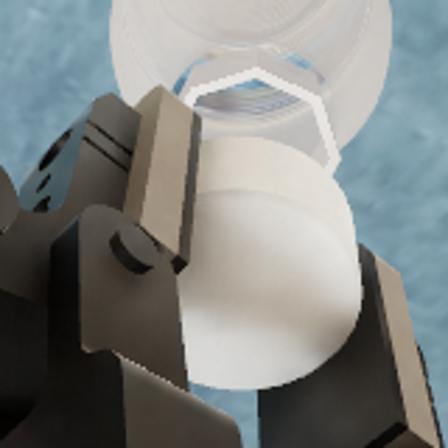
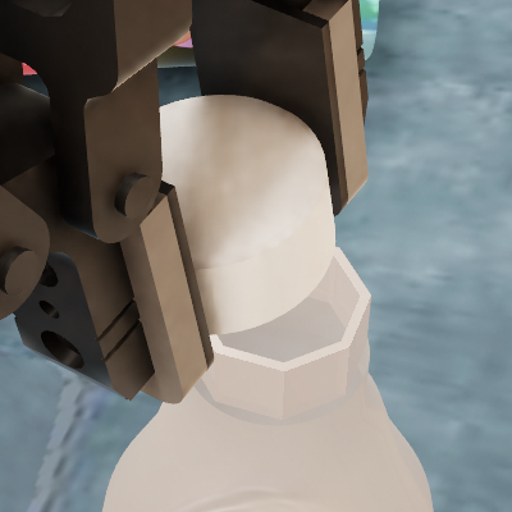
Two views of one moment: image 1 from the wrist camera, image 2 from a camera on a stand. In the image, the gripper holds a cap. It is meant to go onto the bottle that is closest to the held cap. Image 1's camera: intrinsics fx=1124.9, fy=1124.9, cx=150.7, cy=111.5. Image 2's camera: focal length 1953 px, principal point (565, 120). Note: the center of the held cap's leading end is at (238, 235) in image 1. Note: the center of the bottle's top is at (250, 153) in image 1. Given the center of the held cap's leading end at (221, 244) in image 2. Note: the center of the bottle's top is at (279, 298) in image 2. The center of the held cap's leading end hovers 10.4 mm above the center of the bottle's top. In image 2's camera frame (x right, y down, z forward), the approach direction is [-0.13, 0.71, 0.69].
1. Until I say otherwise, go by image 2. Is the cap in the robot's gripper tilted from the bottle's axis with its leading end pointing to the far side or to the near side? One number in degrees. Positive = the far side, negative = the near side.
1
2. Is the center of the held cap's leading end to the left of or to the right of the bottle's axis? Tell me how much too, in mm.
left, 8.0 mm
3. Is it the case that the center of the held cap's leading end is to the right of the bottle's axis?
no
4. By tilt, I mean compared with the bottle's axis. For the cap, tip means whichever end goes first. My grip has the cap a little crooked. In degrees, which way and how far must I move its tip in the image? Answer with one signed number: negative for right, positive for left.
8°
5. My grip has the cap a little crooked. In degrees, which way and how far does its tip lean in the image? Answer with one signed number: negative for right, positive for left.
-8°
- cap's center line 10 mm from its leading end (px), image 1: (237, 280)
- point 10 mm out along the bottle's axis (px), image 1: (250, 180)
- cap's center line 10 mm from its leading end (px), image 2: (210, 194)
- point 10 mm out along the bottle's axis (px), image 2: (281, 250)
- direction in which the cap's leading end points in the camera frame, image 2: [0.01, 0.70, 0.72]
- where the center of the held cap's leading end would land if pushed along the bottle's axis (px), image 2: (220, 294)
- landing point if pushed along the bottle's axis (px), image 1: (238, 204)
